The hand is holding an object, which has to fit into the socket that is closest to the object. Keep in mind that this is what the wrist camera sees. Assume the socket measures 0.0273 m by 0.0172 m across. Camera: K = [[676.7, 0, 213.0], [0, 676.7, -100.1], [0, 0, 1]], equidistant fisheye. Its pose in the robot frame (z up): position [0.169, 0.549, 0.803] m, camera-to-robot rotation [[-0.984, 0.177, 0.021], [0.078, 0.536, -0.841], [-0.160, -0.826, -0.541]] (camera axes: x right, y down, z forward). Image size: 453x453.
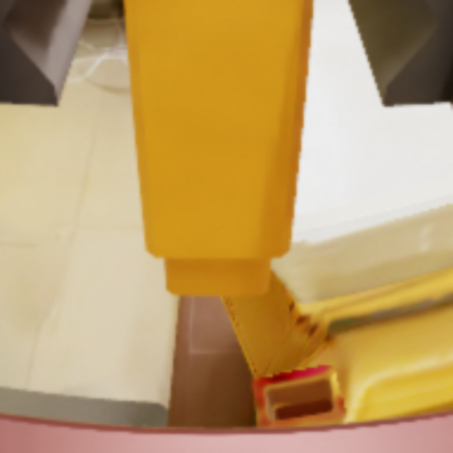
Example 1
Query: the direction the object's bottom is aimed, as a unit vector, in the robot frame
[0.17, 0.20, -0.97]
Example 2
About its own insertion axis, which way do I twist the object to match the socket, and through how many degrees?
Counterclockwise, through 3.7 degrees.
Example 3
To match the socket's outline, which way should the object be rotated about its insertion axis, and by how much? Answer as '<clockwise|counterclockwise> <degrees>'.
counterclockwise 3.7
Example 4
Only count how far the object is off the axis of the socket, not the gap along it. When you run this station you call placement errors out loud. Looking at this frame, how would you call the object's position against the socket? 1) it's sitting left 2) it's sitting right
1
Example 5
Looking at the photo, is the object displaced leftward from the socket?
Yes
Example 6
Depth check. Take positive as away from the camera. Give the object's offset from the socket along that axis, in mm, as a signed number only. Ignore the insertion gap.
+8.4
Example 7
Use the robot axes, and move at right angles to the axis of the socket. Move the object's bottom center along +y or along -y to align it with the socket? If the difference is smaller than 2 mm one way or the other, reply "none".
+y
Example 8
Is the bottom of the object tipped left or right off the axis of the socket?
Left
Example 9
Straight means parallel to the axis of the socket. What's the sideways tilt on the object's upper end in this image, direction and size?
Right, 11.7°
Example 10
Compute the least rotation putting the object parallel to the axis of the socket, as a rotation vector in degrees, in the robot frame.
[-11, 10, 0]
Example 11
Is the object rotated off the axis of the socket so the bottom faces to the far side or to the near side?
Near side
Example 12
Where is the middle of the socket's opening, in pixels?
(299,398)
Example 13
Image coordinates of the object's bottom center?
(217,271)
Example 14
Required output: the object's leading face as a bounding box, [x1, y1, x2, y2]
[166, 248, 269, 295]
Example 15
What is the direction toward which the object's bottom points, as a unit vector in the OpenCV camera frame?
[0.00, 0.93, 0.36]
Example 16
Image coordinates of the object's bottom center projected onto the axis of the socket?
(270,285)
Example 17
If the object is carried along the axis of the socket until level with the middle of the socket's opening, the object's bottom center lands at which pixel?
(265,389)
